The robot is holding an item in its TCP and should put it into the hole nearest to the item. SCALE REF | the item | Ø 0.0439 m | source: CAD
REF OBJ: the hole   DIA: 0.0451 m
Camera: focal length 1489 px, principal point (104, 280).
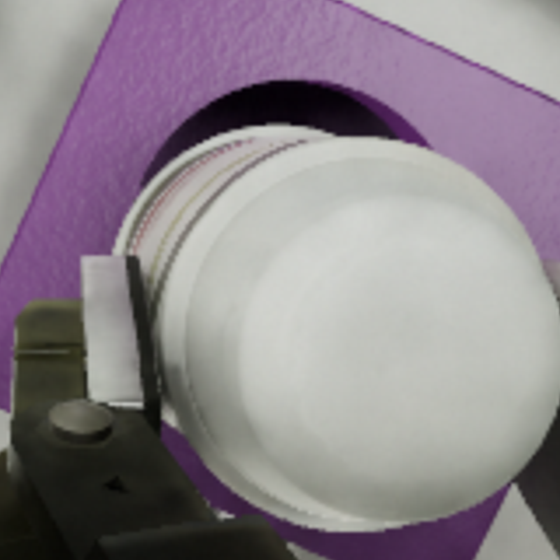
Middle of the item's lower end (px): (273, 292)
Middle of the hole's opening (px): (293, 246)
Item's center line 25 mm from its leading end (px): (309, 311)
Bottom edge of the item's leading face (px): (271, 457)
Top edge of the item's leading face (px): (274, 125)
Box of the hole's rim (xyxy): [129, 80, 461, 408]
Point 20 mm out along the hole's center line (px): (305, 263)
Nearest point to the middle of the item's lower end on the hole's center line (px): (297, 251)
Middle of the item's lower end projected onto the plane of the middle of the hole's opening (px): (270, 286)

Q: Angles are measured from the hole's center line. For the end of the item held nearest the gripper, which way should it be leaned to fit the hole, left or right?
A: left

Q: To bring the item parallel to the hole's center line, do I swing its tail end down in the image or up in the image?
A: Down

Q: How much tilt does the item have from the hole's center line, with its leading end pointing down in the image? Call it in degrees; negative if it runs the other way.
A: 2.8

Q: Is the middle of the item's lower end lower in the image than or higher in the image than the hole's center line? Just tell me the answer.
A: Lower
